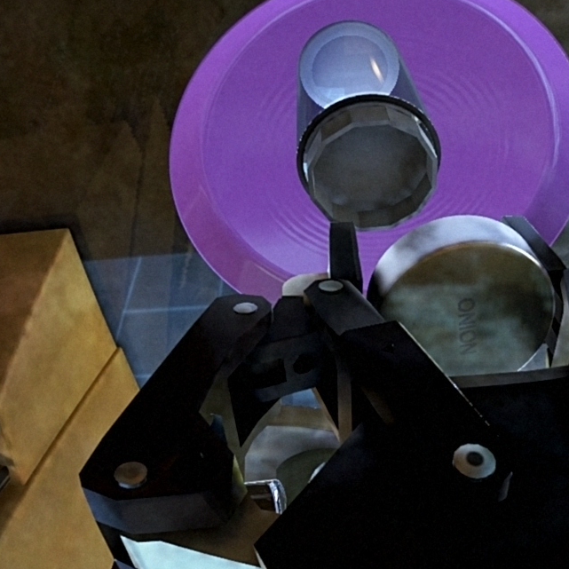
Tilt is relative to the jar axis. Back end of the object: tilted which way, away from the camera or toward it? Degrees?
Toward the camera, 10°
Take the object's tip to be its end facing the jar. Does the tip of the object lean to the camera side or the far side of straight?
It leans to the far side, by 10°.
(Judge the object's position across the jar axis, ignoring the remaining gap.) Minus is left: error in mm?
12.8 mm
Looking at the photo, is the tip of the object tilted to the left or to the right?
To the left.
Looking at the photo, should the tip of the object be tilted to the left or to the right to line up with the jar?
To the right.
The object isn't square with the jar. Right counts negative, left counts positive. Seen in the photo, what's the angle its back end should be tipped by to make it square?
3°
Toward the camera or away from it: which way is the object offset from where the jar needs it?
Away
